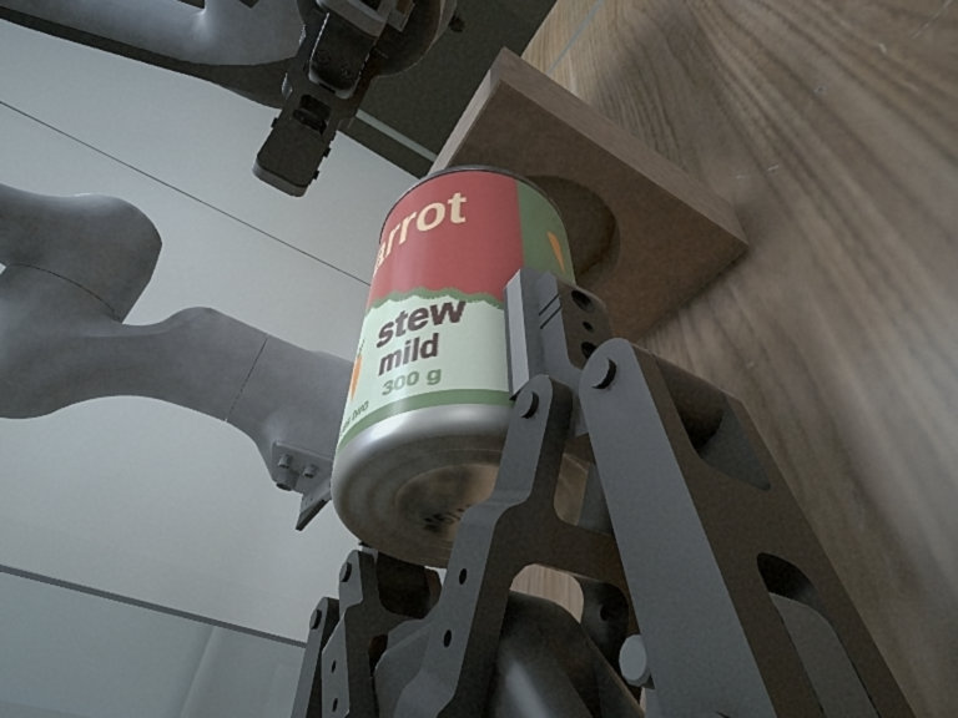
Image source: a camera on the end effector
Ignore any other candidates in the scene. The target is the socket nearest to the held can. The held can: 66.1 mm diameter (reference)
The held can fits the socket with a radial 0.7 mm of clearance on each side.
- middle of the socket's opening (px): (537, 250)
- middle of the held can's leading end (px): (474, 252)
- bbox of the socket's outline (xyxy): [455, 175, 620, 312]
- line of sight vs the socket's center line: 34.8 deg
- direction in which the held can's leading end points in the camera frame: [0.00, -0.71, 0.70]
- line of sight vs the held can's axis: 35.1 deg
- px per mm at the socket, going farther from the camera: 2.0
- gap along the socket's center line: 32 mm
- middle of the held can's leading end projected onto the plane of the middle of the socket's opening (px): (480, 205)
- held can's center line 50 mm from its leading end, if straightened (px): (461, 352)
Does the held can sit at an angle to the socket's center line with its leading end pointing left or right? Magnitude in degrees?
left, 3.9 deg
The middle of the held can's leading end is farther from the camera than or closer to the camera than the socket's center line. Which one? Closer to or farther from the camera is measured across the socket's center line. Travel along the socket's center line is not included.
closer
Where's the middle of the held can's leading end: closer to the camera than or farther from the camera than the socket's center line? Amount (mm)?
closer, 20 mm
